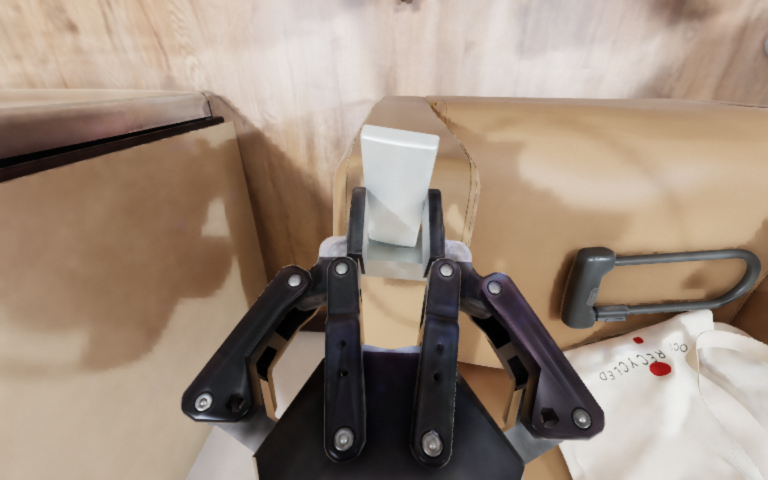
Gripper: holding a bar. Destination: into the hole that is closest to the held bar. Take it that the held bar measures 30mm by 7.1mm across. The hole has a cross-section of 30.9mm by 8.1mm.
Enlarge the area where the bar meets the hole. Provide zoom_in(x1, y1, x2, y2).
zoom_in(280, 50, 500, 270)
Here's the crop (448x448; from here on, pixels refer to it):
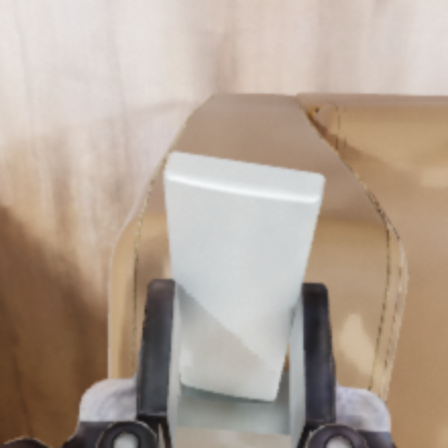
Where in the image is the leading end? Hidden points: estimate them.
(228, 386)
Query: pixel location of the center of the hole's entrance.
(226, 391)
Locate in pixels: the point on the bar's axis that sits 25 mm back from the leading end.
(231, 346)
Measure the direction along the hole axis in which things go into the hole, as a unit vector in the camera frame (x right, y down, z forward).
[-0.01, 0.57, 0.82]
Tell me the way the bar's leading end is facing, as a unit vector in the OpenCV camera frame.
[-0.01, 0.43, 0.90]
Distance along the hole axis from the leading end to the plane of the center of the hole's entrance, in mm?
4 mm
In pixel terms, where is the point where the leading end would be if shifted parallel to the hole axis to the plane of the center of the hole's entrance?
(228, 392)
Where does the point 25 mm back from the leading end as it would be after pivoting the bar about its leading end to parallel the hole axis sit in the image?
(231, 334)
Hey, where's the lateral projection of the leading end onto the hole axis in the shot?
(226, 384)
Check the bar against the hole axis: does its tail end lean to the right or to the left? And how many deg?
0 degrees
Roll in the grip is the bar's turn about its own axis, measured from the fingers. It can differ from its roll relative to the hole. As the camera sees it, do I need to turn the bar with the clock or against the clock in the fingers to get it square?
against
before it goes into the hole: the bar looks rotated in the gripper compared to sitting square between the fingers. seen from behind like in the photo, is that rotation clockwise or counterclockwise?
clockwise
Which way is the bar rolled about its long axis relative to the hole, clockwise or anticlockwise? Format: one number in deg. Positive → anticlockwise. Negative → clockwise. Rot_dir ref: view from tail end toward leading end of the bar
-6
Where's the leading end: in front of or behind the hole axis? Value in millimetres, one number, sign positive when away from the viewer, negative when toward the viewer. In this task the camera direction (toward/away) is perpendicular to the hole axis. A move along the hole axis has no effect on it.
-1
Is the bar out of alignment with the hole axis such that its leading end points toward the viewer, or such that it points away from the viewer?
away
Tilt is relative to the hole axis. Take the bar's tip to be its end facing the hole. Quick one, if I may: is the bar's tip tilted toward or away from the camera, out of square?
Away
